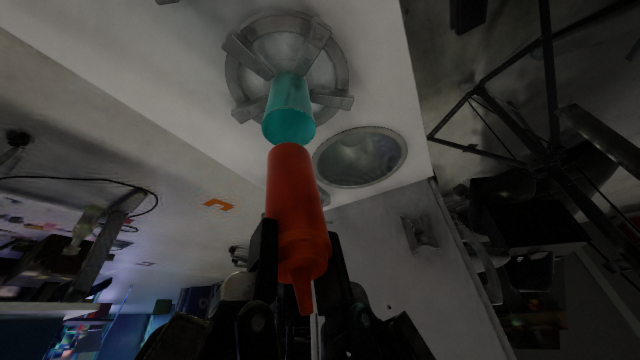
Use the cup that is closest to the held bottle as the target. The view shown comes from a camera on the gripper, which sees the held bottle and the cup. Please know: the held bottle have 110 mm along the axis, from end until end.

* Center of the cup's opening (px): (289, 130)
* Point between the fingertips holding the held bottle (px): (295, 233)
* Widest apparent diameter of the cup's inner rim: 52 px
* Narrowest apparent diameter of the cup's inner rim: 39 px
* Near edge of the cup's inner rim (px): (289, 108)
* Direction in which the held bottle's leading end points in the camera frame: [-0.11, -0.68, 0.73]
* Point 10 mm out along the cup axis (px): (288, 138)
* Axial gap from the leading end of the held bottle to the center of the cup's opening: 34.5 mm
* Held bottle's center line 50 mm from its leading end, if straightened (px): (288, 216)
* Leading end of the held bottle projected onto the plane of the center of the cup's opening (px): (289, 130)
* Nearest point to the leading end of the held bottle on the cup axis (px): (288, 159)
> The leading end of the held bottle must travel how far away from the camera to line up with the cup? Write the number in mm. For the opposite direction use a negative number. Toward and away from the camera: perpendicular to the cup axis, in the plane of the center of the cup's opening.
0.1
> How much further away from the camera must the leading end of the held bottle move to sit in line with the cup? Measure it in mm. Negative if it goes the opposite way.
0.1
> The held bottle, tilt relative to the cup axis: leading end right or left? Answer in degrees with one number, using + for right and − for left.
-1
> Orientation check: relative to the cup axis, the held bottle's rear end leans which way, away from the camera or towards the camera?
Towards
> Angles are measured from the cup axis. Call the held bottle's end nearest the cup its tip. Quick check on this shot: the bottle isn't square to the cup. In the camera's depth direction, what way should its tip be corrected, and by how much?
Toward the camera, 13°
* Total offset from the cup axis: 0.6 mm
